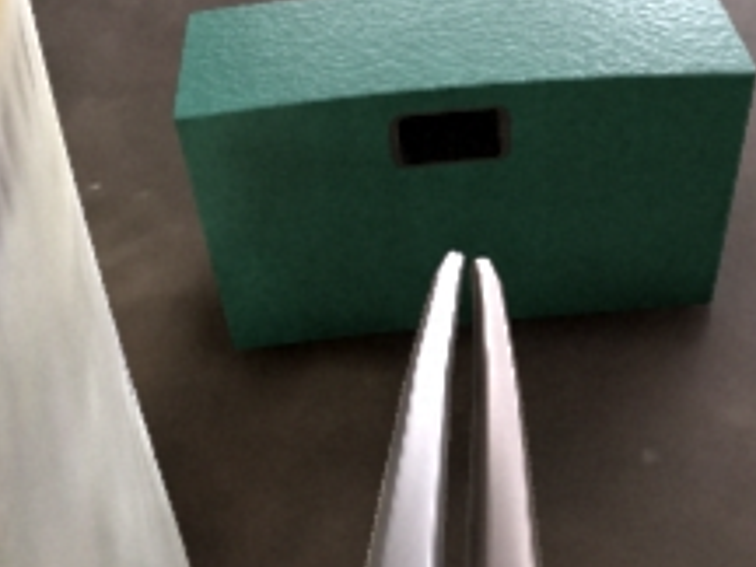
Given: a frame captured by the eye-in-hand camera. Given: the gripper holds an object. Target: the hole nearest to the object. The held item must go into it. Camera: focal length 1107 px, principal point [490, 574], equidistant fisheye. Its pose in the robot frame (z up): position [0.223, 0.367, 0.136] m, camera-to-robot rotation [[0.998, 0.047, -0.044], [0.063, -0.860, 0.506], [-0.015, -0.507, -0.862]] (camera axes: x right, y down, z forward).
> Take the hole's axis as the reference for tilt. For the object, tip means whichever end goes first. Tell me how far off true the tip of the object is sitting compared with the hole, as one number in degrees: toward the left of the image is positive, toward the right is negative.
-6°

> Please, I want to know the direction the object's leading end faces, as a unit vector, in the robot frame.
[-0.06, 0.98, -0.17]

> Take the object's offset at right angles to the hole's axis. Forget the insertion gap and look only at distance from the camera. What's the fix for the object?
Move it away from the camera.

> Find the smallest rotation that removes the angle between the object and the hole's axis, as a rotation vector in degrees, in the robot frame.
[9, 2, 7]

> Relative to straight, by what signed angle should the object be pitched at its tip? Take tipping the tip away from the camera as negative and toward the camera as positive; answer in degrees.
+10°

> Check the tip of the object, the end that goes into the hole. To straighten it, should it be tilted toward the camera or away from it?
Toward the camera

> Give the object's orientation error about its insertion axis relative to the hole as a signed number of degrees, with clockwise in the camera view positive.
14°

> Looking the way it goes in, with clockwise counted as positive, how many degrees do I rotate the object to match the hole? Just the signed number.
-14
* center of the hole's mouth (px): [450, 137]
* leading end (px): [467, 262]
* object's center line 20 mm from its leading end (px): [463, 365]
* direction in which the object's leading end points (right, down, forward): [0.01, -0.77, 0.64]

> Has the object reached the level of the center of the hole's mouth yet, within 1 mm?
no
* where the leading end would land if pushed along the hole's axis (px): [444, 122]
